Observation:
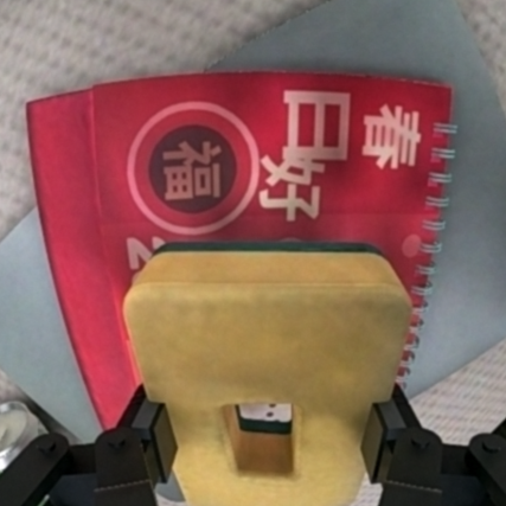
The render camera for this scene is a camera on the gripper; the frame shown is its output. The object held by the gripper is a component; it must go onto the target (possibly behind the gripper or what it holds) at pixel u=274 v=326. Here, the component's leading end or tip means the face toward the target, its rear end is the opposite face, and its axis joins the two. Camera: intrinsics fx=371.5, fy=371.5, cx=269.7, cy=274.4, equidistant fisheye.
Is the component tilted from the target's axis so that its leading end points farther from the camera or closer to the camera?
Closer
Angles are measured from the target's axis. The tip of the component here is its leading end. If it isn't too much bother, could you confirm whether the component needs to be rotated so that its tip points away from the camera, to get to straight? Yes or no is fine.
Yes
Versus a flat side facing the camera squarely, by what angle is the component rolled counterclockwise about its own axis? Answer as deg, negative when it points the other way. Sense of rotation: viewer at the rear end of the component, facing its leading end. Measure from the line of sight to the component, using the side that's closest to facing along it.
0
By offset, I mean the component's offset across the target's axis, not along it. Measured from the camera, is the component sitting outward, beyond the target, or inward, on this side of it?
Outward
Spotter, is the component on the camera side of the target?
No
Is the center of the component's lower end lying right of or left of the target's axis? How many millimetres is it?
6.2 mm left
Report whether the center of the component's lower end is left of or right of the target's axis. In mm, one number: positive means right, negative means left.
-6.2
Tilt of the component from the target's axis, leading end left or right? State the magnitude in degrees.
6 deg right
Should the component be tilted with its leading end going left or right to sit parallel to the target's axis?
Left
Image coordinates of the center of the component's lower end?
(268, 383)
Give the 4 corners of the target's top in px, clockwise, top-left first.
(86, 80), (452, 88), (379, 455), (157, 470)
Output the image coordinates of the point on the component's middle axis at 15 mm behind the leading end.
(267, 413)
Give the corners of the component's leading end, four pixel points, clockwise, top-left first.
(148, 241), (389, 242), (344, 463), (192, 462)
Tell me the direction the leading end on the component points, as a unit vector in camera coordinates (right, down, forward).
[0.00, -0.46, 0.89]
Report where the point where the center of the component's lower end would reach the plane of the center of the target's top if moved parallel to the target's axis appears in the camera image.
(260, 331)
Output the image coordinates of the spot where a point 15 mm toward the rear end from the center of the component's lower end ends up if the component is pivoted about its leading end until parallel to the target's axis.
(272, 411)
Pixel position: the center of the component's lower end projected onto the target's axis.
(284, 377)
